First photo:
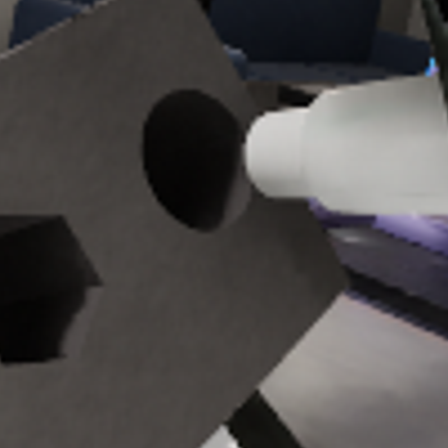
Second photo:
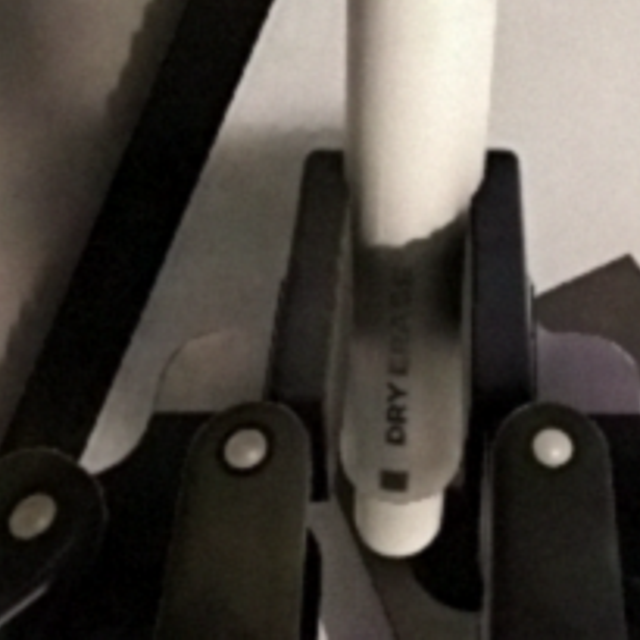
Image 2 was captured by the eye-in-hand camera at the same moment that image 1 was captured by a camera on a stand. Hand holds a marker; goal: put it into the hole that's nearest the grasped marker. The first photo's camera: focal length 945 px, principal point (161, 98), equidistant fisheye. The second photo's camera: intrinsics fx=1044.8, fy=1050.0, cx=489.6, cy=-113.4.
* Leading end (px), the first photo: (272, 155)
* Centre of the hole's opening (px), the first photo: (199, 159)
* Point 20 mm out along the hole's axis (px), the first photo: (296, 126)
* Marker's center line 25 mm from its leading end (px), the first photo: (401, 146)
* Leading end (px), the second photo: (398, 519)
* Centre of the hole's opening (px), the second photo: (473, 534)
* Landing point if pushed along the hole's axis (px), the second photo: (398, 532)
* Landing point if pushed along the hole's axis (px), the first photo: (255, 160)
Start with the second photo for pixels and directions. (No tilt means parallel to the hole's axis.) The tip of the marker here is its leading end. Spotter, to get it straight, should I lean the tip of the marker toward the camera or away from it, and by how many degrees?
Away from the camera, 10°
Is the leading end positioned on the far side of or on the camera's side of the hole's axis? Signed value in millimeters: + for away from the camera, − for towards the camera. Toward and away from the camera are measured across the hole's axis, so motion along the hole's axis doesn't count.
-0.3
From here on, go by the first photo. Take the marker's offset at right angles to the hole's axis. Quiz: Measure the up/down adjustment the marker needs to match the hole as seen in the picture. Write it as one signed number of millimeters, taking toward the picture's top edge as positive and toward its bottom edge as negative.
+2.9 mm
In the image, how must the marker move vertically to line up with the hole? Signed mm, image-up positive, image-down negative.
+2.9 mm
